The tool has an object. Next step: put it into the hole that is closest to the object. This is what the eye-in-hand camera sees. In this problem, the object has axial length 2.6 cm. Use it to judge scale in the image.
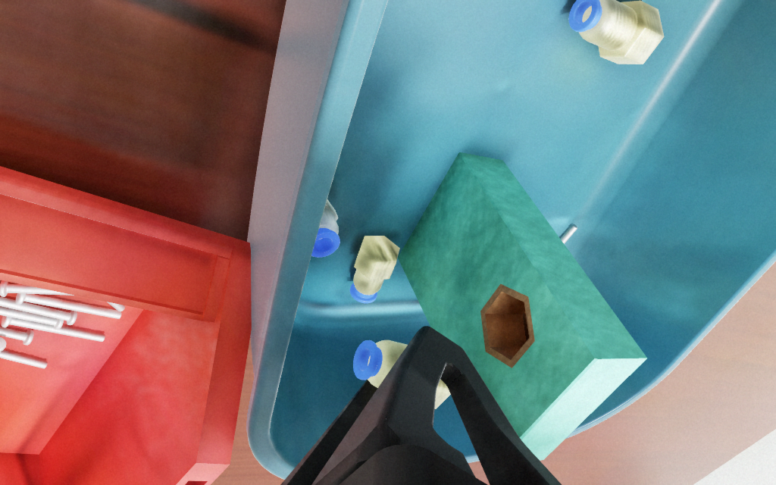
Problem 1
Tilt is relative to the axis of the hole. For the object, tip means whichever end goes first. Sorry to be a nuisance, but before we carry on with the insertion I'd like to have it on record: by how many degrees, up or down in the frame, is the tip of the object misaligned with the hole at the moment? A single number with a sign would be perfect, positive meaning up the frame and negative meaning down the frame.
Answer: -11°

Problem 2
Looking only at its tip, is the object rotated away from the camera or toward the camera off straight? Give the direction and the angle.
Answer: Away from the camera, 3°

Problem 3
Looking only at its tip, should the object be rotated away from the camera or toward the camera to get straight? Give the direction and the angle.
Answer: Toward the camera, 3°

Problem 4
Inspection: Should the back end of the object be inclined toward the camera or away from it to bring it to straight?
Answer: The back end should be inclined 3° away from the camera.

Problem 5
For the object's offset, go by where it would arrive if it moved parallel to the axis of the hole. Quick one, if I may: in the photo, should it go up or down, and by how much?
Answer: Up, 14.5 mm

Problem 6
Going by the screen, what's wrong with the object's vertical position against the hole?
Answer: It's low

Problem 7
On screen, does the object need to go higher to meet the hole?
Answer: Yes

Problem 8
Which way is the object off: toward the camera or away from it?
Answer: Away from the camera, 7.7 mm.

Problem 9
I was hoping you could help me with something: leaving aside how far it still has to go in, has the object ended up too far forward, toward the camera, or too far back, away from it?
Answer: back
